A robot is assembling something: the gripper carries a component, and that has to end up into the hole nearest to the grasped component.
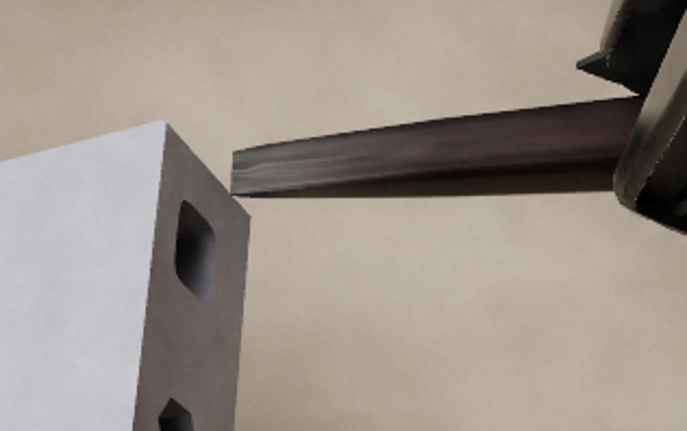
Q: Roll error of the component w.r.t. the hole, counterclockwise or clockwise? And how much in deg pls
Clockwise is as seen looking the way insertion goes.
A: 5.7° counterclockwise
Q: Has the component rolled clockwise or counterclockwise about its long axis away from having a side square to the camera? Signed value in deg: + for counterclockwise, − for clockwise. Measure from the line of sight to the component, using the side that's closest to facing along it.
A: -31.4
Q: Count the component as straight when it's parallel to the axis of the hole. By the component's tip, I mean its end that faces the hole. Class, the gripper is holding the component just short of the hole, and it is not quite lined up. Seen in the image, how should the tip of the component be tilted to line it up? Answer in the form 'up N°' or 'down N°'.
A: down 8.5°
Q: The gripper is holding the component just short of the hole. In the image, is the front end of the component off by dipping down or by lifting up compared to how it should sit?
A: up
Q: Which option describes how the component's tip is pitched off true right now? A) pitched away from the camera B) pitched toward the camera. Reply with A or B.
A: B
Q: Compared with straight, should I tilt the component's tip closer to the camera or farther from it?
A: Farther from the camera.
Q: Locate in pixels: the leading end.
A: (232, 173)
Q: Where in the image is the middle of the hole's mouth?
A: (195, 252)
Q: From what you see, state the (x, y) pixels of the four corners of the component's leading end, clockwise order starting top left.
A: (231, 147), (234, 153), (232, 199), (229, 194)
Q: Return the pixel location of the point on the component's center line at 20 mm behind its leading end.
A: (420, 159)
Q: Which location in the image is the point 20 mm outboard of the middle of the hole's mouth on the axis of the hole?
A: (365, 214)
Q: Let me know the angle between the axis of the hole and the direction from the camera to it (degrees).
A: 62.3
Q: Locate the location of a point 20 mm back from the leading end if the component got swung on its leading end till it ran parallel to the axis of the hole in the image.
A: (407, 131)
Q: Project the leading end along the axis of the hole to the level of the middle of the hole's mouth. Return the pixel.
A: (179, 186)
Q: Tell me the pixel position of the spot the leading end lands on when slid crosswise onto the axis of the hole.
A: (248, 240)
